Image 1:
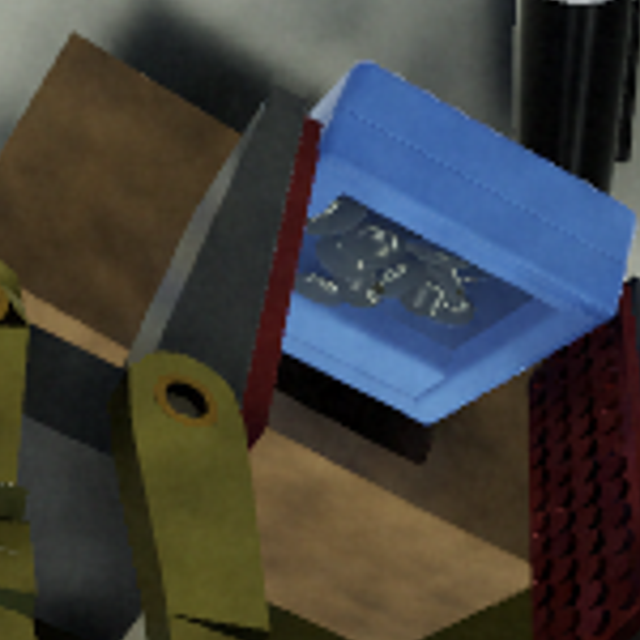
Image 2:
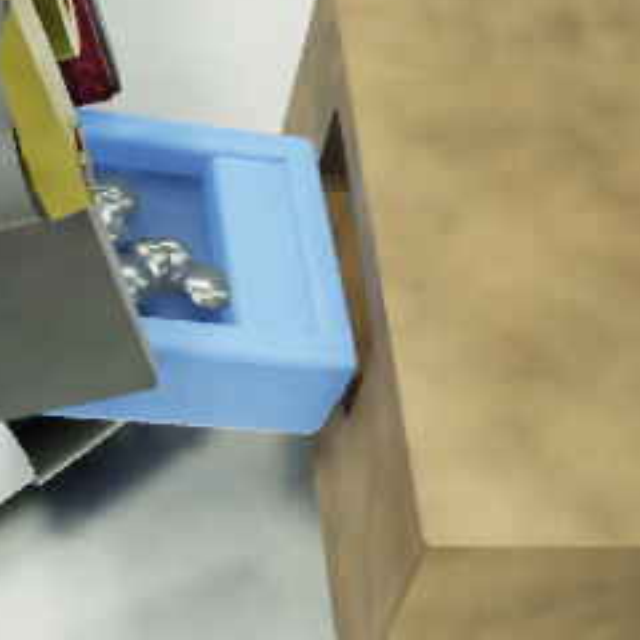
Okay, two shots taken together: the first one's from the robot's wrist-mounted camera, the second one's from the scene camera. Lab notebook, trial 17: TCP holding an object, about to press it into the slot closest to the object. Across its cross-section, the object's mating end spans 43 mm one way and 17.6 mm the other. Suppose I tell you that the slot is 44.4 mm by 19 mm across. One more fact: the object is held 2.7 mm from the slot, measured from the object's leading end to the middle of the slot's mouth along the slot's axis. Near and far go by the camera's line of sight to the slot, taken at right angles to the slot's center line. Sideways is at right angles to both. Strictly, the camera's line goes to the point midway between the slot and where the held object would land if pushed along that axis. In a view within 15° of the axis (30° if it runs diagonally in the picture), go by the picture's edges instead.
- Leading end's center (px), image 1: (324,320)
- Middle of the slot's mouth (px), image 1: (317,352)
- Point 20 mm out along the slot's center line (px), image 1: (380,297)
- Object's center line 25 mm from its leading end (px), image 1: (392,265)
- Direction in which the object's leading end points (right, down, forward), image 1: [-0.49, 0.43, 0.76]
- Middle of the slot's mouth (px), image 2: (341,259)
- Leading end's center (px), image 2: (318,283)
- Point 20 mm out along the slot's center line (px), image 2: (201,253)
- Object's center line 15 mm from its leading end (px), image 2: (218,273)
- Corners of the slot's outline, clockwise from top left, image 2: (336,100), (375,344), (345,426), (311,186)
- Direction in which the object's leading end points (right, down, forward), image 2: [0.93, 0.10, 0.36]
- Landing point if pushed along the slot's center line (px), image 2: (336,284)
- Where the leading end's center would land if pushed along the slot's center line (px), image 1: (316,327)

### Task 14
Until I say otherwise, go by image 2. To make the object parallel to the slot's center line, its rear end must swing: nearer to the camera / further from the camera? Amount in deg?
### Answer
8 degrees further

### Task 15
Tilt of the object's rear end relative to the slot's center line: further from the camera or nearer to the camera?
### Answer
Nearer

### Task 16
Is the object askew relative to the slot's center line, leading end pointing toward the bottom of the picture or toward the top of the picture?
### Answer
Down

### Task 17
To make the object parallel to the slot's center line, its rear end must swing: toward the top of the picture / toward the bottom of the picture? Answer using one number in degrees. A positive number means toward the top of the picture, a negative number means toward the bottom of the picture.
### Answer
-4

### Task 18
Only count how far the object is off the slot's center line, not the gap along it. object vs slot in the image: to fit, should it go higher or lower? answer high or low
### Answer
high

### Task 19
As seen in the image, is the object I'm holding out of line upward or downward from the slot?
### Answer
downward

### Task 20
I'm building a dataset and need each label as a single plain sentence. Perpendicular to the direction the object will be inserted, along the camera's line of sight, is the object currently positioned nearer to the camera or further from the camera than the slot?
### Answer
It is positioned further from the camera.

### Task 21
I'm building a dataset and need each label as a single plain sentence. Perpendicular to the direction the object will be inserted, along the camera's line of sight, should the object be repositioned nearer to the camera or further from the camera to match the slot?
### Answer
It should be repositioned nearer to the camera.

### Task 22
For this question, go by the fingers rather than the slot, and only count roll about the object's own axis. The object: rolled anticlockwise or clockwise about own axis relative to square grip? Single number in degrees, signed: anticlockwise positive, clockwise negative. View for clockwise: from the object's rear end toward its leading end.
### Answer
-1

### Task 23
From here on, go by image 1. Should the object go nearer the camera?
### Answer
Yes

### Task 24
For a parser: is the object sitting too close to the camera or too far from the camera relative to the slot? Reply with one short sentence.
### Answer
It is too far from the camera.
